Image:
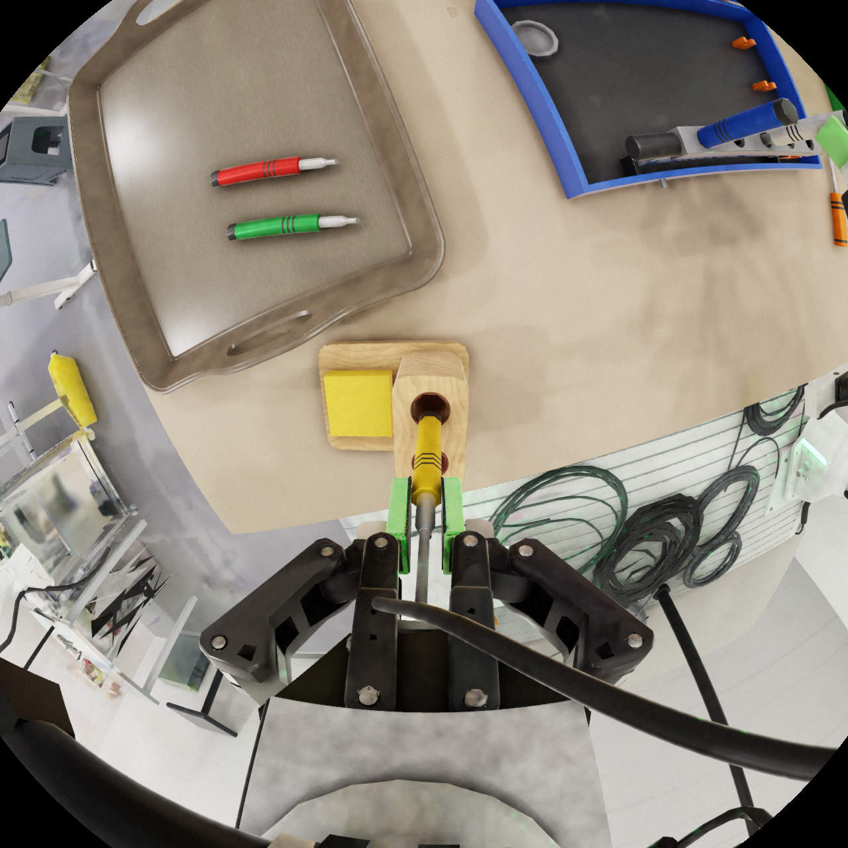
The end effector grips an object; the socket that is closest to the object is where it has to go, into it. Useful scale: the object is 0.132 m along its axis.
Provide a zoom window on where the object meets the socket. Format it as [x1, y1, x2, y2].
[380, 350, 490, 460]
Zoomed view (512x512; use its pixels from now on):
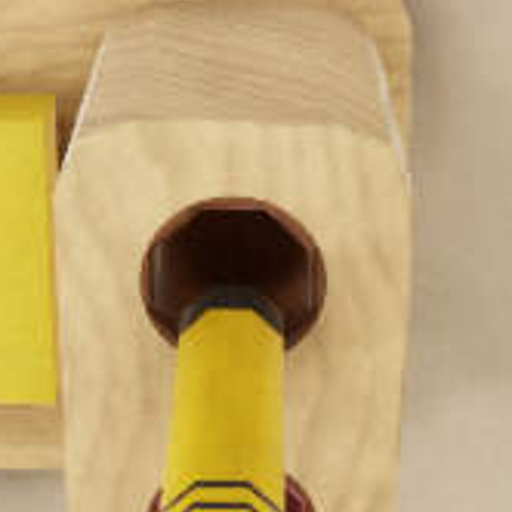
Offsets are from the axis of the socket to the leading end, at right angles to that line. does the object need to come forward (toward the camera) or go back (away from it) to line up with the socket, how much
forward, 5 mm
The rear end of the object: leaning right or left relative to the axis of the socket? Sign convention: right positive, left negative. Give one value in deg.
0
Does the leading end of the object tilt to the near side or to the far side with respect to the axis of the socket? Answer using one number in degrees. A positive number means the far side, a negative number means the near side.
-2
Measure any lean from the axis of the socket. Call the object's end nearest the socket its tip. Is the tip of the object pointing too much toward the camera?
Yes
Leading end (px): (232, 327)
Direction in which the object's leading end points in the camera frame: [0.04, -0.47, 0.88]
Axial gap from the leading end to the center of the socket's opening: 0.2 cm
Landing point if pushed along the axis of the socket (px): (232, 320)
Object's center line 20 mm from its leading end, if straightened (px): (229, 399)
